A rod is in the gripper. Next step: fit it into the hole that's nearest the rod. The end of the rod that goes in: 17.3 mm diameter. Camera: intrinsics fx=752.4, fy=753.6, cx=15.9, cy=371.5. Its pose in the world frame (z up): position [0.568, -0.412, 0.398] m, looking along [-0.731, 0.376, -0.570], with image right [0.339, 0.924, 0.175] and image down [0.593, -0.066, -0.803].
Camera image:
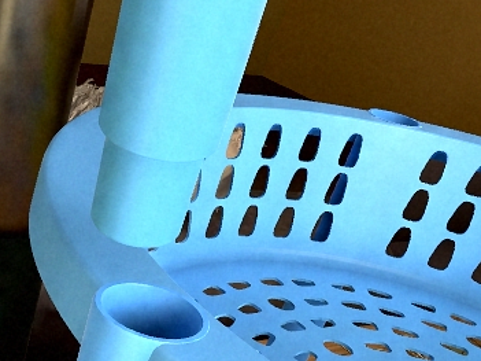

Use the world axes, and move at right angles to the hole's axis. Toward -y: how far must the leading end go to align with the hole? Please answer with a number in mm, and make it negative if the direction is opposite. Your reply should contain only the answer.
-3
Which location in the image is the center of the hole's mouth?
(152, 309)
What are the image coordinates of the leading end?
(134, 222)
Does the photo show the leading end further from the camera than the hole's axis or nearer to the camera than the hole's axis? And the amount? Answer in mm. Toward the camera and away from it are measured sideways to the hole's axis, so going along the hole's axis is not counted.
further, 7 mm
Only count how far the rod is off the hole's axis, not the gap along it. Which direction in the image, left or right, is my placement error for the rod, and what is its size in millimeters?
Left, 8 mm
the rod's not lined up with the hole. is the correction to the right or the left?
to the right
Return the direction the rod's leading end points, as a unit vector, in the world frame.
[-0.11, 0.10, -0.99]
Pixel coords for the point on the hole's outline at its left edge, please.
(102, 295)
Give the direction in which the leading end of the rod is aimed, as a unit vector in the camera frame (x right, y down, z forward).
[-0.12, 0.72, 0.68]
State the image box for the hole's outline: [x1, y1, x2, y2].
[102, 283, 201, 338]
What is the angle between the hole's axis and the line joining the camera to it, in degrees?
62°
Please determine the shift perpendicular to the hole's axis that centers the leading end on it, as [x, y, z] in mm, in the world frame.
[10.1, 2.5, 0.0]
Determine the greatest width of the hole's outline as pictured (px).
103 px
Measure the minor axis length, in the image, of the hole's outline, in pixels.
48 px
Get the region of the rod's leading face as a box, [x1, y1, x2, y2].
[90, 198, 179, 249]
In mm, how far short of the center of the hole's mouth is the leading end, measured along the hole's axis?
13 mm
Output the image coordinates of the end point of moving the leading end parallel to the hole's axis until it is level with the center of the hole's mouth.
(117, 283)
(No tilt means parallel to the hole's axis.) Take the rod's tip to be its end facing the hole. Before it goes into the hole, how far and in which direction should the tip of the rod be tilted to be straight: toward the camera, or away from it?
9° toward the camera
